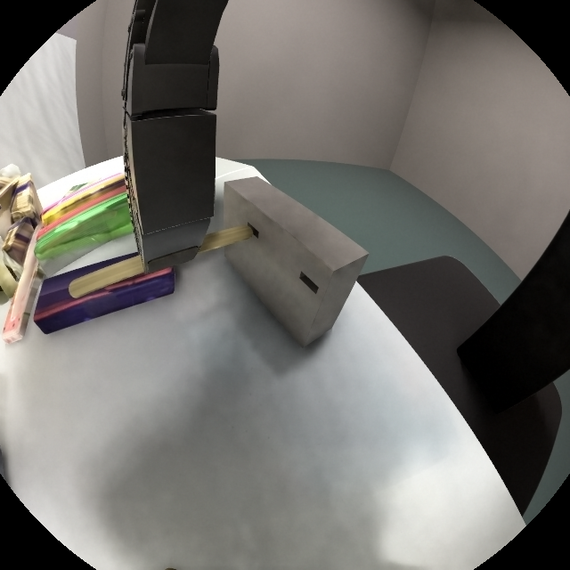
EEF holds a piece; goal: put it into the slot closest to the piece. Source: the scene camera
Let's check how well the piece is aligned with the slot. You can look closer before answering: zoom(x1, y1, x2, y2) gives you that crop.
zoom(190, 190, 290, 290)
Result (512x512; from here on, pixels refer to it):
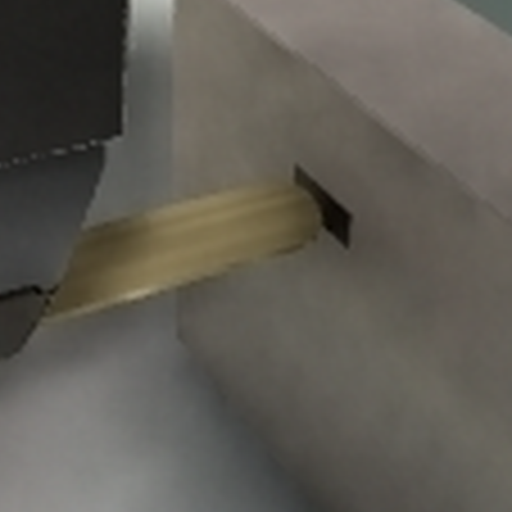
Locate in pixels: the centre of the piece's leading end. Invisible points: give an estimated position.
(315, 207)
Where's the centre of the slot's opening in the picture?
(321, 205)
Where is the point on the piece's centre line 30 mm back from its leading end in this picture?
(84, 270)
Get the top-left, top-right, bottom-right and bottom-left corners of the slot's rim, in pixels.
(294, 163), (351, 214), (348, 250), (292, 197)
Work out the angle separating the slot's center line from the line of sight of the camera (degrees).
62 degrees
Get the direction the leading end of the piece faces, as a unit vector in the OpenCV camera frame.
[0.78, -0.33, 0.54]
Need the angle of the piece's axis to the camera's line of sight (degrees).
61 degrees
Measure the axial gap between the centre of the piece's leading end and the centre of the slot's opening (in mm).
1.0 mm
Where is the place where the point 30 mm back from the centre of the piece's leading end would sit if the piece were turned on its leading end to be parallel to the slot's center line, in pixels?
(85, 280)
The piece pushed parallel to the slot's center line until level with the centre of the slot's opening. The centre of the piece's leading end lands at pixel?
(321, 205)
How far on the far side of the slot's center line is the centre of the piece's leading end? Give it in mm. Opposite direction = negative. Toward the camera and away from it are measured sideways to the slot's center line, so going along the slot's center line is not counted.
-0.2
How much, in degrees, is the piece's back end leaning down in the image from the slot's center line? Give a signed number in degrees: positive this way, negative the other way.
-2
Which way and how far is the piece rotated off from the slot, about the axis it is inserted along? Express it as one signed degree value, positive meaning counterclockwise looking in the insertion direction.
-22°
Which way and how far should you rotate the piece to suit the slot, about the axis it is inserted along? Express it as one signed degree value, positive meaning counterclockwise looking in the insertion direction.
+22°
